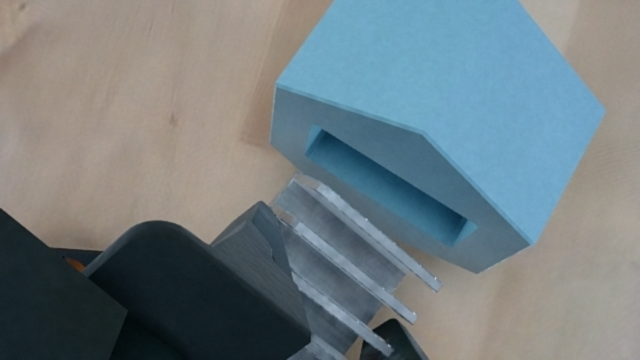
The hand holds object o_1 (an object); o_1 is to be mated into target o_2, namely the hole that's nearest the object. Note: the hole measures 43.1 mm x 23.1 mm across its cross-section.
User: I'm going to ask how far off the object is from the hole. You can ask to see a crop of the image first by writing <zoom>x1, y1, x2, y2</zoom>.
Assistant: <zoom>240, 0, 540, 300</zoom>
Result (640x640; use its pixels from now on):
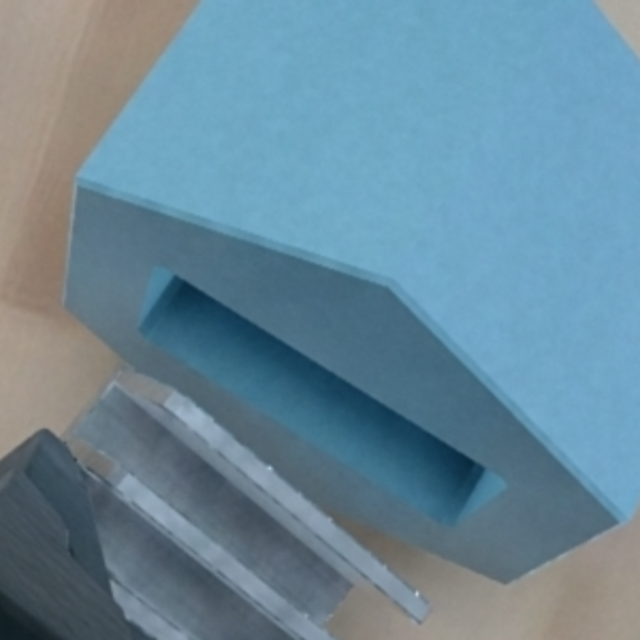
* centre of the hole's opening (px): (310, 402)
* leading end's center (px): (275, 484)
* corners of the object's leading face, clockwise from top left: (115, 360), (180, 389), (439, 611), (353, 561)
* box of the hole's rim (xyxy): [136, 261, 511, 529]
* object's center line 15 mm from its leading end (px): (195, 586)
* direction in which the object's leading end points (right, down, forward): [0.62, -0.78, 0.10]
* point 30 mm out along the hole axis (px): (166, 633)
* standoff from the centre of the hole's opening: 6.3 mm
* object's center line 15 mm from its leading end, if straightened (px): (208, 592)
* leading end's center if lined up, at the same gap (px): (281, 449)
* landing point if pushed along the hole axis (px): (302, 440)
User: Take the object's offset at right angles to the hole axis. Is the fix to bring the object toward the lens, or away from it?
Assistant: Toward the lens, 12.5 mm.
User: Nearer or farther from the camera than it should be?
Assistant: farther
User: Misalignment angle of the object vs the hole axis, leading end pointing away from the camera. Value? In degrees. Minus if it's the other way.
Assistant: -11
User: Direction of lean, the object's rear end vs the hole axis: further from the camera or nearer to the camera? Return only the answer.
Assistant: further
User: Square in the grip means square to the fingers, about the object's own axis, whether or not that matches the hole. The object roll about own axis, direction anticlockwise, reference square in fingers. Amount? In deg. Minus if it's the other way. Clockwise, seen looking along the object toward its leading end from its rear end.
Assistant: -1
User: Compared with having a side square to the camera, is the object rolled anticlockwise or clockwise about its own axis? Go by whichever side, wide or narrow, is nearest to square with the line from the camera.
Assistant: clockwise
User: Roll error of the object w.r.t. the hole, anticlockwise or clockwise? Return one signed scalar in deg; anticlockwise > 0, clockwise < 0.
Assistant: -26
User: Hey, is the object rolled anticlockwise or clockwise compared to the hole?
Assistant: clockwise
